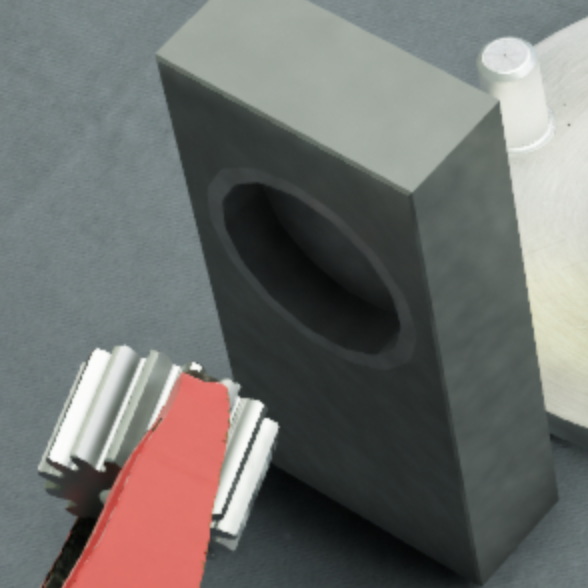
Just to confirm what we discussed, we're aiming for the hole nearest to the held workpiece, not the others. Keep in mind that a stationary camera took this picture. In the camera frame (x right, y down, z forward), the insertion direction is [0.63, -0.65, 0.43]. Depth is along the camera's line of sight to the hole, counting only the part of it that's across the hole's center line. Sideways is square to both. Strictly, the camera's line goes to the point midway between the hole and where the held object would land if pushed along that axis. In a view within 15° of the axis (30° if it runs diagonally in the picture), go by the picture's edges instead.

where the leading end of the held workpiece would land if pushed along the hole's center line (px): (307, 267)
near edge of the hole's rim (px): (344, 233)
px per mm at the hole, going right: 4.9
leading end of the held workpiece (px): (181, 398)
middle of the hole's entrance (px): (310, 269)
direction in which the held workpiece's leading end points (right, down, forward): [0.34, -0.84, 0.42]
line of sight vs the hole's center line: 65 degrees
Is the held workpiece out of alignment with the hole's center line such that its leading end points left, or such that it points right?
left
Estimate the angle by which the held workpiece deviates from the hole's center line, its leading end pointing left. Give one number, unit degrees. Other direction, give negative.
20
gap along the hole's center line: 40 mm
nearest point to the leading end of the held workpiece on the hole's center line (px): (184, 400)
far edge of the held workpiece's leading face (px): (154, 428)
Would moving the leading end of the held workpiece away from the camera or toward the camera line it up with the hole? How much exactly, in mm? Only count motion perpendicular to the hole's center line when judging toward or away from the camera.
0 mm
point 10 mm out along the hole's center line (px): (279, 301)
